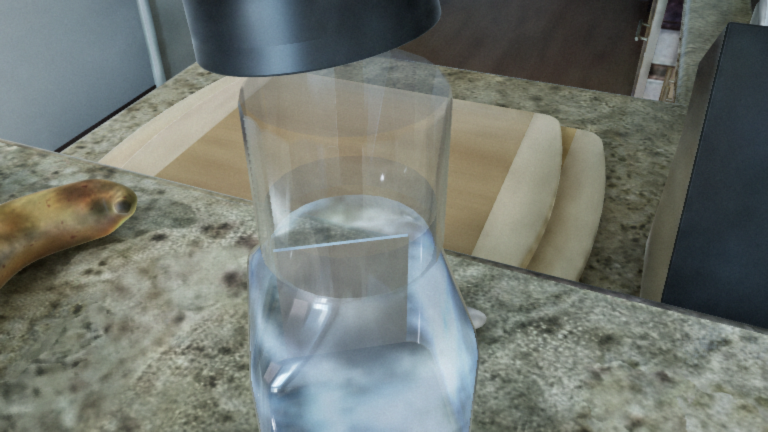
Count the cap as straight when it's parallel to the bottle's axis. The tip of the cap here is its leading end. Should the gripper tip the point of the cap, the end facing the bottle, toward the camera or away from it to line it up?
Away from it
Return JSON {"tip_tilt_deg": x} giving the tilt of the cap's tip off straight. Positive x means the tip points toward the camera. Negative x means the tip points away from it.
{"tip_tilt_deg": 7}
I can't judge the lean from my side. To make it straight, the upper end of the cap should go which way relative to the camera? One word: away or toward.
toward
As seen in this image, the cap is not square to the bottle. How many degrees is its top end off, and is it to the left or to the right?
9 degrees, to the left
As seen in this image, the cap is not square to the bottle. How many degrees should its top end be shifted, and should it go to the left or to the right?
9 degrees, to the right
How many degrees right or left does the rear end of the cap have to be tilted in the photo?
9° right.
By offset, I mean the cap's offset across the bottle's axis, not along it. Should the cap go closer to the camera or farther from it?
Farther
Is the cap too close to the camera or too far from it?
Too close
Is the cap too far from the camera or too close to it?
Too close to the camera, by 1.0 mm.
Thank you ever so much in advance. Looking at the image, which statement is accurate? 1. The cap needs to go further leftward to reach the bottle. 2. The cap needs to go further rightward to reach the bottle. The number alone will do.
2
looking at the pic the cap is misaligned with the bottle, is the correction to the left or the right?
to the right
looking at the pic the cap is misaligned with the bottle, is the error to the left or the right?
to the left
